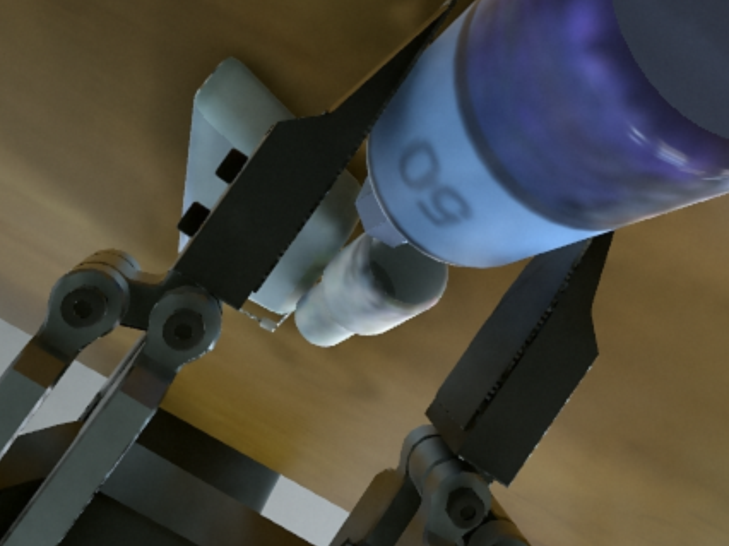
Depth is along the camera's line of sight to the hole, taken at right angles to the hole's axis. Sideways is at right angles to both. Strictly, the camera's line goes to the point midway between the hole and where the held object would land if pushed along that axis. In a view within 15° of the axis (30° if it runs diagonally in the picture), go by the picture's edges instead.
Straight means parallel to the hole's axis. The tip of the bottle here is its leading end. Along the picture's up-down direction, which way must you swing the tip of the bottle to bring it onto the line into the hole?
Downward
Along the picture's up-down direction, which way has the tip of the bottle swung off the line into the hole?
Upward
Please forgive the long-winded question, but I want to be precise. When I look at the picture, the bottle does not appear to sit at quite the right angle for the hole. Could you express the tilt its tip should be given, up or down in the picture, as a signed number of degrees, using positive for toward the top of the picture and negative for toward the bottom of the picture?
-4°
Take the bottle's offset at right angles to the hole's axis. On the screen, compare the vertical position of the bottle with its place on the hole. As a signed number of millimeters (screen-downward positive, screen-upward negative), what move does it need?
+11.6 mm
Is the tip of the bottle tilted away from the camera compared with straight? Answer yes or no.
yes
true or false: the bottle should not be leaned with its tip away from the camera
true
